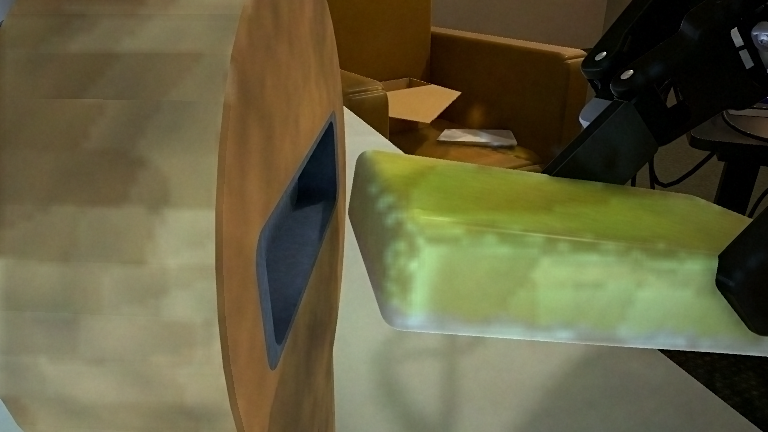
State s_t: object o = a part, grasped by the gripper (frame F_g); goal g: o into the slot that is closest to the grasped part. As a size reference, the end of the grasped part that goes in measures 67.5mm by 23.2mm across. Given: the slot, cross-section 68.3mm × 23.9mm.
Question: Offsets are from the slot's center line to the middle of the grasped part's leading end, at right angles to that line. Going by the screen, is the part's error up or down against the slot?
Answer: The error is down on the screen.
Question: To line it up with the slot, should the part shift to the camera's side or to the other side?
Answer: the camera's side
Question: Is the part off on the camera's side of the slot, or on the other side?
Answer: the other side
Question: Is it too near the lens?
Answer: No
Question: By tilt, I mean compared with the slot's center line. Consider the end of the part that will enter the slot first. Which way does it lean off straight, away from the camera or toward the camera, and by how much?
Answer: Toward the camera, 17°
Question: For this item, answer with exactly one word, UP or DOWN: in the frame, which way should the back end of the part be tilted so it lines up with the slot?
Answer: UP
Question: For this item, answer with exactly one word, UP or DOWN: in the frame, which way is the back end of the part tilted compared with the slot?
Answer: DOWN
